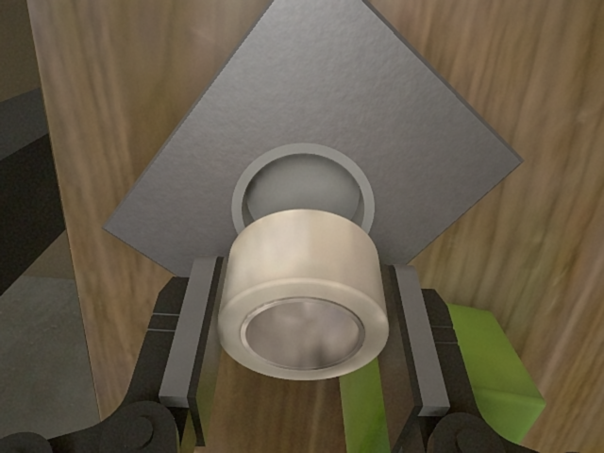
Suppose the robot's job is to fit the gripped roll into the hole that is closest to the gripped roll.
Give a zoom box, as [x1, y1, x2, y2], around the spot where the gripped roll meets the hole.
[160, 60, 470, 370]
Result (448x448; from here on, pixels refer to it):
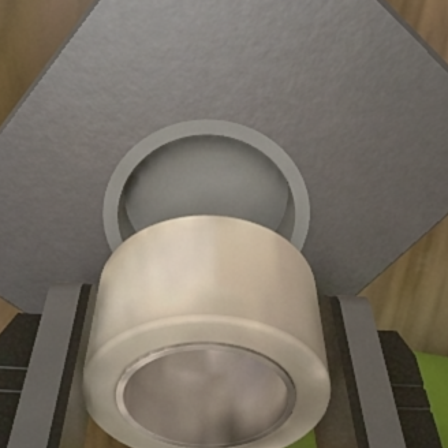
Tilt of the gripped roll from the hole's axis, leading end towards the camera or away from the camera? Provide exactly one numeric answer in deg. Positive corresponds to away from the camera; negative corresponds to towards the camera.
-15
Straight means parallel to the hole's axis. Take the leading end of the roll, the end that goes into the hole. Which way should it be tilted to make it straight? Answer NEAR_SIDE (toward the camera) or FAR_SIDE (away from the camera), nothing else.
FAR_SIDE
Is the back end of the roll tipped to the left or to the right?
left
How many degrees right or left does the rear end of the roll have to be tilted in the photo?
2° right.
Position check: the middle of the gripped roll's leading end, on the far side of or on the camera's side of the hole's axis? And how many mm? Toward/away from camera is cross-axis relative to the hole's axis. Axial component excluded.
Camera's side, 0.6 mm
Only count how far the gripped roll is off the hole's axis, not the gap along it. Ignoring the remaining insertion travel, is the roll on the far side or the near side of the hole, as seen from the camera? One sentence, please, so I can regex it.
It is on the near side.
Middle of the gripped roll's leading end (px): (207, 295)
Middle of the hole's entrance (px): (206, 219)
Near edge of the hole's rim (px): (204, 134)
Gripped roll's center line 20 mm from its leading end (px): (205, 385)
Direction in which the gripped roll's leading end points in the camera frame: [0.01, -0.67, 0.74]
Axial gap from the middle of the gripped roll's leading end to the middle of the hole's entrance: 33.4 mm
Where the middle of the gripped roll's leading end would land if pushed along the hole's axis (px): (205, 217)
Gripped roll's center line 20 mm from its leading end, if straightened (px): (208, 363)
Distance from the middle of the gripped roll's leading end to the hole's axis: 0.7 mm
